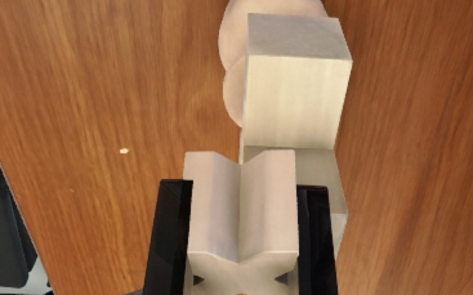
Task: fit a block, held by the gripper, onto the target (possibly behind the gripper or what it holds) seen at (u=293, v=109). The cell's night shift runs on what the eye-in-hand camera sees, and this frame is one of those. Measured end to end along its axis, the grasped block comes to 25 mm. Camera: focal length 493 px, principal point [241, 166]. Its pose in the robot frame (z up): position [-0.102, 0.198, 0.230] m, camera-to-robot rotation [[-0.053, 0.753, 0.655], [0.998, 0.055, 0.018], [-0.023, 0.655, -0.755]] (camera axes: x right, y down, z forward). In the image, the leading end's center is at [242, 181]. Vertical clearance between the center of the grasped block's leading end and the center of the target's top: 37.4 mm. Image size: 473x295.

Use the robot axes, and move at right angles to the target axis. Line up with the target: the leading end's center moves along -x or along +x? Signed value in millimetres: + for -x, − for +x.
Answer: -4

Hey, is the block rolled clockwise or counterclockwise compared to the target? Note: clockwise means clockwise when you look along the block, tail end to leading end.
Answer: Counterclockwise

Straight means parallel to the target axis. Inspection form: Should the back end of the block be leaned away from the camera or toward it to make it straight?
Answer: The back end should be leaned 11° toward the camera.

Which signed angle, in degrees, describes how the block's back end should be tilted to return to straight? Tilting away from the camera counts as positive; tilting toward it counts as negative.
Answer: -11°

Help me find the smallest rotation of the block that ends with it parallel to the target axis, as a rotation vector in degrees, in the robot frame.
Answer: [0, -11, 0]

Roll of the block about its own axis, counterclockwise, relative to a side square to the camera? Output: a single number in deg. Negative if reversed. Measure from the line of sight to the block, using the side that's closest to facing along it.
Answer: 4

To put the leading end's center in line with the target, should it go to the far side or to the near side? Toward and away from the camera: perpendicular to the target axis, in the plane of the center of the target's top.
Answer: Far side

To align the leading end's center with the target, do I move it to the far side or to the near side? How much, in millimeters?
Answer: Far side, 6 mm

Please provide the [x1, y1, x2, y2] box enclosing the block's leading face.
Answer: [184, 148, 294, 209]

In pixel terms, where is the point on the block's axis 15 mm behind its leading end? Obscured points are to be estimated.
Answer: [240, 237]

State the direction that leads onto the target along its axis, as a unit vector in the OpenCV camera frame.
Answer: [0.02, -0.66, 0.76]

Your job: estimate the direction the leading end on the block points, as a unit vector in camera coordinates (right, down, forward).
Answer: [0.03, -0.79, 0.61]

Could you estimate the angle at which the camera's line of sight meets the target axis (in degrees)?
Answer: 35 deg

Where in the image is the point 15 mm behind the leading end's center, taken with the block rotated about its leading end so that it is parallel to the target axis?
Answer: [240, 229]

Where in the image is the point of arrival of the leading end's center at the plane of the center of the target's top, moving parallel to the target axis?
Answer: [244, 95]

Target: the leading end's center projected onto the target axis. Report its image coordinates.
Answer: [302, 196]
